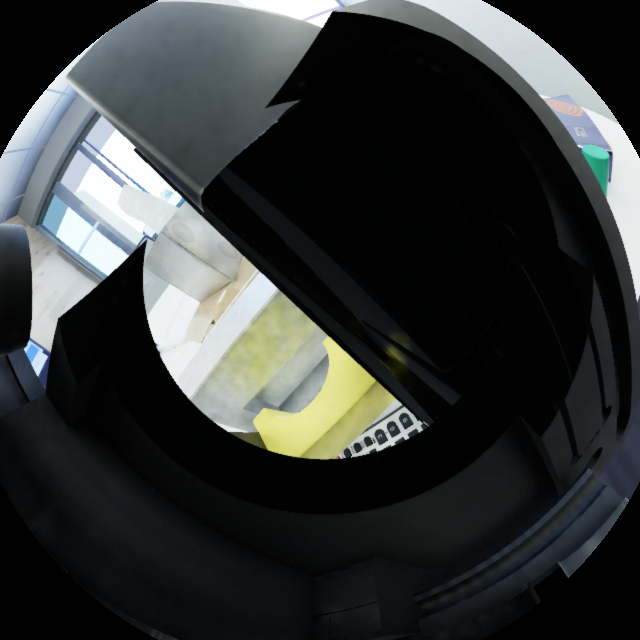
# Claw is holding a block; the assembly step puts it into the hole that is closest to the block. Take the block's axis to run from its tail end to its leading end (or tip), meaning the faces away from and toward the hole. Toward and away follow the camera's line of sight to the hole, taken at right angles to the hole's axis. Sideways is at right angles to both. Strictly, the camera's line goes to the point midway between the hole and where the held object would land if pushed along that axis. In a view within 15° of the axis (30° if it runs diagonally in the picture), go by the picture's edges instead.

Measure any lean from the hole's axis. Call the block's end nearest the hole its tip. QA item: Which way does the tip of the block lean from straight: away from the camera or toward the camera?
The tip leans 5.5° toward the camera.

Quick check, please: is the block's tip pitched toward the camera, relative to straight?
Yes

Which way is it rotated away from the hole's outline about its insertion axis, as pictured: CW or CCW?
CCW

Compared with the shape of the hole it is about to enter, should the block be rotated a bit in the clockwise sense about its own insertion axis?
Yes

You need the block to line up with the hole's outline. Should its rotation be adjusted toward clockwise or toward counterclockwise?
It should be adjusted toward clockwise.
